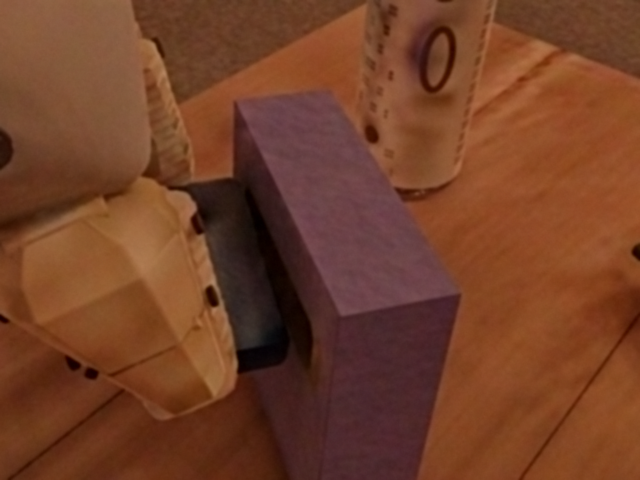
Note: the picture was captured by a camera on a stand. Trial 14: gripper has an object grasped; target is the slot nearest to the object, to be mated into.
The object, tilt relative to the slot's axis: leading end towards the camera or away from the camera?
Towards

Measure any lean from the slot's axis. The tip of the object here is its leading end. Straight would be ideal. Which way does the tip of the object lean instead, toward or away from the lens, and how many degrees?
Toward the lens, 2°

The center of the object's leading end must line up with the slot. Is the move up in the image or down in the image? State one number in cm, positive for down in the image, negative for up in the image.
0.35

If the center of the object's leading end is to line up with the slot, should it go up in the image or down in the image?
Down

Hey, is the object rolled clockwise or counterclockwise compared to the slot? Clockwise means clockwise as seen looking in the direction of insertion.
Clockwise
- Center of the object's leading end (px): [263, 264]
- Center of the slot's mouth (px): [275, 272]
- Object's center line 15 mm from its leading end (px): [223, 271]
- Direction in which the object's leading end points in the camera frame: [0.95, -0.16, 0.25]
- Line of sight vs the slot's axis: 76°
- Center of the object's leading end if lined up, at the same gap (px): [266, 273]
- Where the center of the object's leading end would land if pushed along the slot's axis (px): [272, 263]
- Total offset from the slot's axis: 0.41 cm
